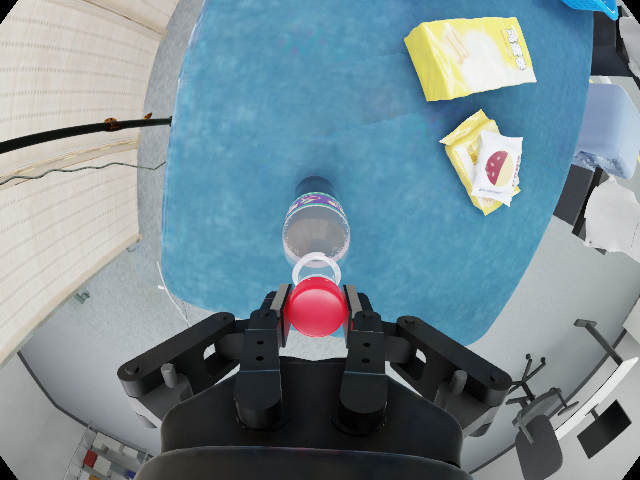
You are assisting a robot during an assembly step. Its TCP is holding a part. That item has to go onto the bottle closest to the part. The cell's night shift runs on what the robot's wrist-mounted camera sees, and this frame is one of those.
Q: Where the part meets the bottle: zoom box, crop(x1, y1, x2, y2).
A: crop(280, 240, 390, 350)
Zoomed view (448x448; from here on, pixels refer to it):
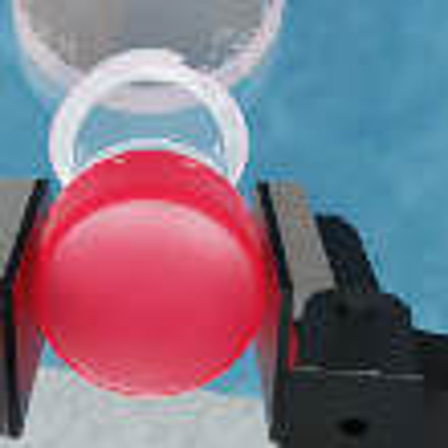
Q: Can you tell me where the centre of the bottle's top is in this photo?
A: [149, 205]
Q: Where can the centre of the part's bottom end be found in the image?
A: [150, 253]
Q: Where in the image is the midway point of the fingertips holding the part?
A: [150, 259]
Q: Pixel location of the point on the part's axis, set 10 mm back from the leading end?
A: [149, 280]
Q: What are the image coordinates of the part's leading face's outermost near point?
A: [149, 149]
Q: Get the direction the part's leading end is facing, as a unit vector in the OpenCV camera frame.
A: [-0.01, -0.12, 0.99]
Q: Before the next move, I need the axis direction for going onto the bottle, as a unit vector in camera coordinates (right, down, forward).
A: [-0.02, -0.42, 0.91]
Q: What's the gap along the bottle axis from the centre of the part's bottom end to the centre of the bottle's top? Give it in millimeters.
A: 16.1 mm
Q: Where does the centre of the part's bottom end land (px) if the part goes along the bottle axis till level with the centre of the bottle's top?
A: [149, 189]
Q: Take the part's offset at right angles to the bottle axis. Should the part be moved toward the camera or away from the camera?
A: away from the camera
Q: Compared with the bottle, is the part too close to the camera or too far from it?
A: Too close
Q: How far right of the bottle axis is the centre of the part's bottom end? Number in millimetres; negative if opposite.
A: 0.0
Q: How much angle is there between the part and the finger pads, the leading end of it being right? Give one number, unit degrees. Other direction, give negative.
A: -1
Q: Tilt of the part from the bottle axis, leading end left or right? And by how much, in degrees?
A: 0°
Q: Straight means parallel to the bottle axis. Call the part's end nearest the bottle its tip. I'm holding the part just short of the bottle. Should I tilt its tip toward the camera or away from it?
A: Toward the camera.
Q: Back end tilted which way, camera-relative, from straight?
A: Toward the camera.
